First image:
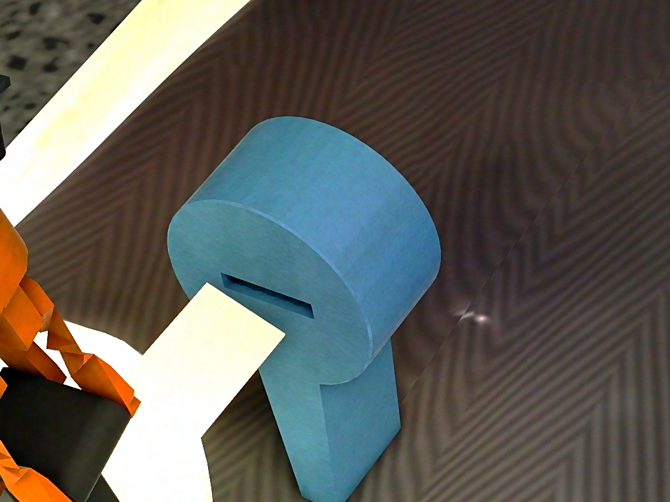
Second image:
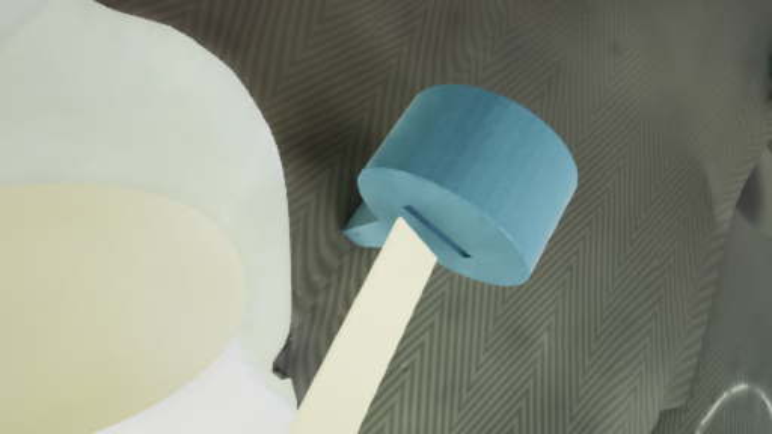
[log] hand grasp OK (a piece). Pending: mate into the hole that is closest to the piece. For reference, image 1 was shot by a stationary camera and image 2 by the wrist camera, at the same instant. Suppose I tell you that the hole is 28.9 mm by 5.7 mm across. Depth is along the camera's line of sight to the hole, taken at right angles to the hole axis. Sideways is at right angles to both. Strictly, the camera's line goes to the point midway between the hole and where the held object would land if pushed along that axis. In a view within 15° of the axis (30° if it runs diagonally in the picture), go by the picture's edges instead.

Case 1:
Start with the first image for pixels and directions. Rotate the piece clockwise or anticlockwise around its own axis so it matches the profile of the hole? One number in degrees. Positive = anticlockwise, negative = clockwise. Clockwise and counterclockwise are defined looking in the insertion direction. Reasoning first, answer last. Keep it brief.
Across its leading end, its midline runs from (206, 283) to (285, 334)
Matched to the hole, that would run from (205, 297) to (286, 321)
So it's rolled about 24° clockwise
Answer: 24
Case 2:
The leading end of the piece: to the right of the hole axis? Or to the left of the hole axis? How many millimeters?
2.0 mm left
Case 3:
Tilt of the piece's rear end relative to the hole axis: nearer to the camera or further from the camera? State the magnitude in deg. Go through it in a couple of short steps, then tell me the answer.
If it were straight, the piece would be seen about 59° from end-on
It's seen about 52° from end-on
Its rear end leans 59 - 52 = 7° nearer to the camera, so its leading end points further from the camera
Answer: 7° nearer
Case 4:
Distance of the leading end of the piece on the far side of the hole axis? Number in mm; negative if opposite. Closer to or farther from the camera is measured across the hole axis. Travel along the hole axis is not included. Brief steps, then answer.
The first image: leading end at (245, 309), hole at (267, 295)
The second image: leading end at (419, 238), hole at (437, 232)
Let g be the gap along the axis, d the offset away from the first image's camera, and s the offset to the right in the first image
s ≈ -2.0 mm
In the first image it looks 6.3 mm out along the axis: 0.85 g + 0.52 d = 6.3
In the second image it looks -4.2 mm across the axis (right is positive): -0.86 d + 0.51 s = -4.2
Solving: g = 5.1 mm, d = 3.7 mm
Answer: 3.7
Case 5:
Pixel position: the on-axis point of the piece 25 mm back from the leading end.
(195, 368)
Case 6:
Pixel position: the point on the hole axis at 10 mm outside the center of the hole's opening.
(245, 320)
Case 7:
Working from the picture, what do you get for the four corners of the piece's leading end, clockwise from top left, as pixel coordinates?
(207, 281), (285, 333), (284, 336), (205, 285)
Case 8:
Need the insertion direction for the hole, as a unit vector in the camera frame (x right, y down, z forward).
[0.53, -0.65, 0.55]
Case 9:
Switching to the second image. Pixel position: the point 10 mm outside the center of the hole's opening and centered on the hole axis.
(422, 257)
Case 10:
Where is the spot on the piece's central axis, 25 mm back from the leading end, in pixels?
(386, 305)
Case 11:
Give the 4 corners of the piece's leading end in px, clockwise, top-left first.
(398, 216), (402, 217), (437, 257), (434, 257)
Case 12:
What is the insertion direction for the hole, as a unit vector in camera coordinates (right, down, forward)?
[0.53, -0.79, 0.30]
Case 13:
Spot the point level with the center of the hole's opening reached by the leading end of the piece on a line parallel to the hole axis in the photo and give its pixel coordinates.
(426, 226)
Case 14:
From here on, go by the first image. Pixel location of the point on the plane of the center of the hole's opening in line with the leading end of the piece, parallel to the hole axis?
(256, 296)
